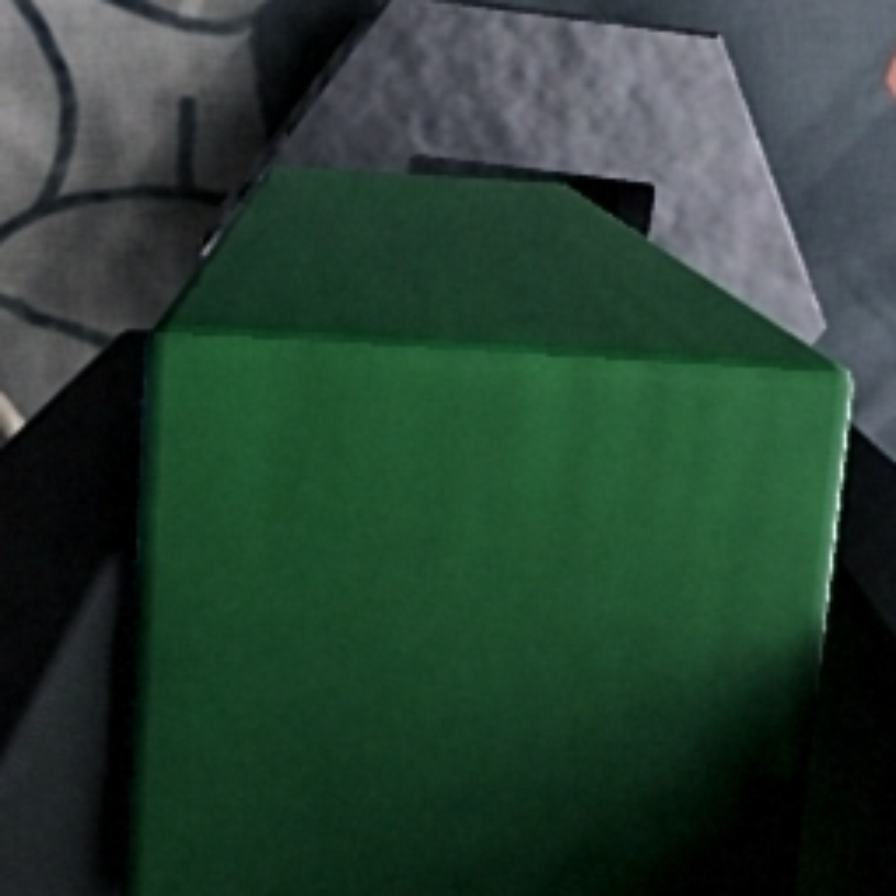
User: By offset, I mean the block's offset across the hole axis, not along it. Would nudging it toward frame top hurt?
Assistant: Yes
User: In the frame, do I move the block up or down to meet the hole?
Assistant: down
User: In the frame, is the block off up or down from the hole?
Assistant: up
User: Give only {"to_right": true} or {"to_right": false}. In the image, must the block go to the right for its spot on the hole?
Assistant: {"to_right": true}
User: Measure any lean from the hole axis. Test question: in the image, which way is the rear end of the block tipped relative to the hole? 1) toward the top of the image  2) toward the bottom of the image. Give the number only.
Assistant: 1
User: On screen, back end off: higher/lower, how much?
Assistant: Higher, 3°
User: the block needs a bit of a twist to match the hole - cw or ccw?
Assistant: cw
